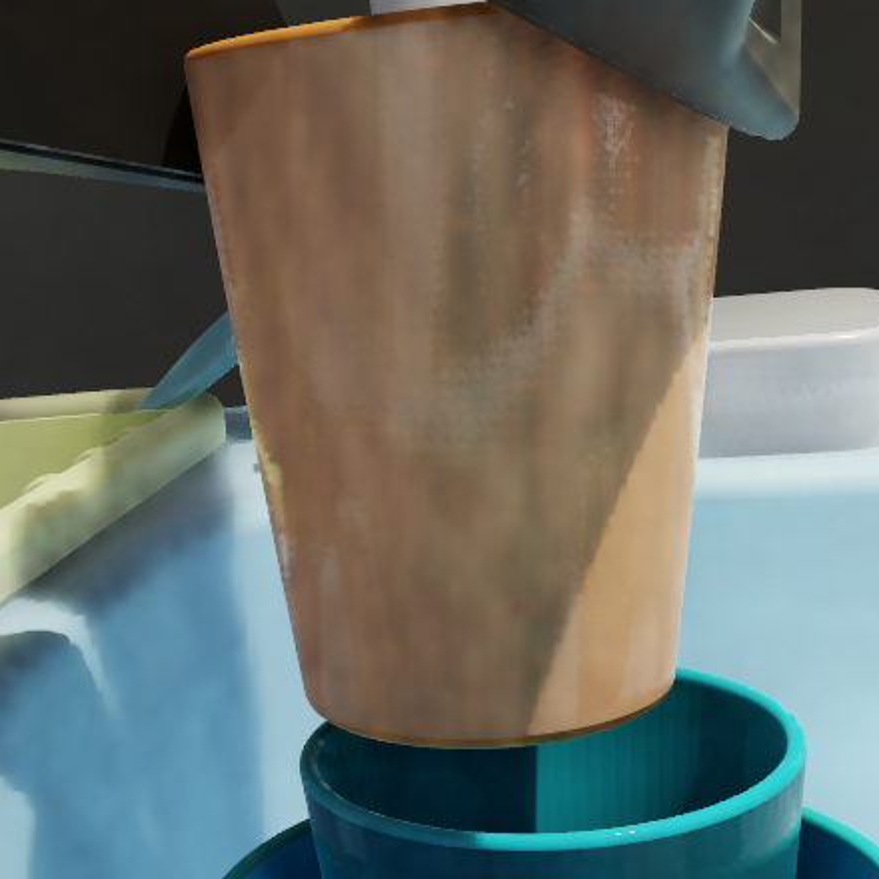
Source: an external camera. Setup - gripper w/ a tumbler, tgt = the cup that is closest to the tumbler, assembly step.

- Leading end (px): (486, 690)
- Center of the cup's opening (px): (544, 737)
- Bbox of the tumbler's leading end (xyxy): [305, 638, 674, 754]
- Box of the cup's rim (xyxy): [316, 663, 787, 832]
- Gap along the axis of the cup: 3.9 mm
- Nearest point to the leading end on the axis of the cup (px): (541, 693)
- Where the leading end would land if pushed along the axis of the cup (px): (489, 733)

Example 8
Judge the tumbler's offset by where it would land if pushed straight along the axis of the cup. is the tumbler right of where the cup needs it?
no

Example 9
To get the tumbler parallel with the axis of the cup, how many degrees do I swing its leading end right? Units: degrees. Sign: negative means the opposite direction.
+1

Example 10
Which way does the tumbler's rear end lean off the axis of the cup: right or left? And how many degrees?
1° right

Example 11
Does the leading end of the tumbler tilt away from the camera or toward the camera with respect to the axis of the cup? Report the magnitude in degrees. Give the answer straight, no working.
1° toward

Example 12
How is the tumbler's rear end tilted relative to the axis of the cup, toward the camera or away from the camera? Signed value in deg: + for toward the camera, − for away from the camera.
-1

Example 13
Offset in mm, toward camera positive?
-1.5 mm

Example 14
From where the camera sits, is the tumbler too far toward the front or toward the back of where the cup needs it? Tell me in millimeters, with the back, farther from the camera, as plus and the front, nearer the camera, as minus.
+1.5 mm
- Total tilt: 2°
